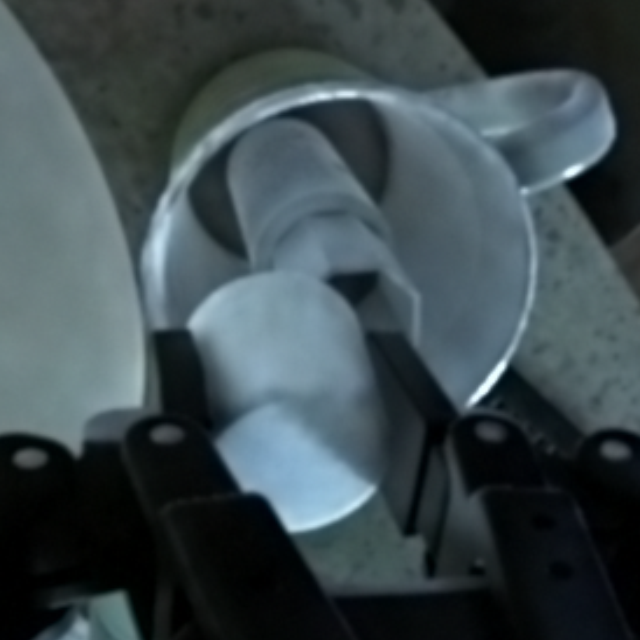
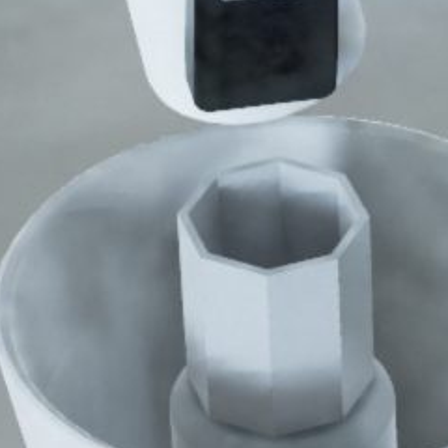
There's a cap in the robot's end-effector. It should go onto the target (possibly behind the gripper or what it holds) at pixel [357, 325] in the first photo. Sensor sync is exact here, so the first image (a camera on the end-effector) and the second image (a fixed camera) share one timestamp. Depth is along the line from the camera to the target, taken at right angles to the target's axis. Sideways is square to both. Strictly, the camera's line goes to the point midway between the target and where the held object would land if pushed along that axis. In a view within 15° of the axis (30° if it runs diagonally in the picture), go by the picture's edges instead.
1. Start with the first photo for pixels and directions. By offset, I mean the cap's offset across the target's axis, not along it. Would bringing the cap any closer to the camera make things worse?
Yes
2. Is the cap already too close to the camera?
Yes
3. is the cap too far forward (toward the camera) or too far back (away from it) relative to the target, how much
too far forward, 10.8 mm
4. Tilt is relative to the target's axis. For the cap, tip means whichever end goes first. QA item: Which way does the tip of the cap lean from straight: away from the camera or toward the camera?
The tip leans 9° toward the camera.
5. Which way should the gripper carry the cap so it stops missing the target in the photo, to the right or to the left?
It should carry it to the right.
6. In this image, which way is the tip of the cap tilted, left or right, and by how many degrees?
Right, 3 degrees
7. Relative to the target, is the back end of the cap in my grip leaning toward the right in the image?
No
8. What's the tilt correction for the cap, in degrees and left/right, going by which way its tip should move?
3° left
